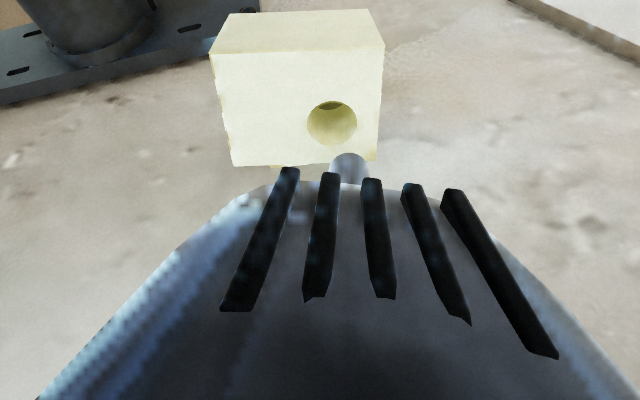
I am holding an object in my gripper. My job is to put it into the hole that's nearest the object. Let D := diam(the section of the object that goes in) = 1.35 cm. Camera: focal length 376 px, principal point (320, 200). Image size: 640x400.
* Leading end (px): (348, 170)
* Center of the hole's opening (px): (331, 124)
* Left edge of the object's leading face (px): (329, 172)
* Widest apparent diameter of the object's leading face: 40 px
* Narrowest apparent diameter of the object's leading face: 37 px
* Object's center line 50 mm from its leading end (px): (345, 276)
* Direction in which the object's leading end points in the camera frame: [0.08, -0.45, 0.89]
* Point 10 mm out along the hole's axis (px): (333, 142)
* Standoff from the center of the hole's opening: 10.2 mm
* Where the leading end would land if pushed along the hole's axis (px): (345, 151)
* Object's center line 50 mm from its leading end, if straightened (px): (371, 319)
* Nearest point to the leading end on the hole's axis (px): (333, 142)
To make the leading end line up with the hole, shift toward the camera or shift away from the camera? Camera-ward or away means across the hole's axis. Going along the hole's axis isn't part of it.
Toward
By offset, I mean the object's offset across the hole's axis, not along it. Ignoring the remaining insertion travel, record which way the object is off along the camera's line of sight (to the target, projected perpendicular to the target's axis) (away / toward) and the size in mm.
Away, 10.3 mm
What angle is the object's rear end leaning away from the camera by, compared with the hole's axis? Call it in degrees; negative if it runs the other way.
-14.4
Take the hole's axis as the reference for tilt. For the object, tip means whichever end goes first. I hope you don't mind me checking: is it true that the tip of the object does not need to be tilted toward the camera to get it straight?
No
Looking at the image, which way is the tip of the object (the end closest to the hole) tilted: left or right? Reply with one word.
right
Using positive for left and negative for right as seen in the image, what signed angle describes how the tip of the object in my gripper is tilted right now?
-4.3°
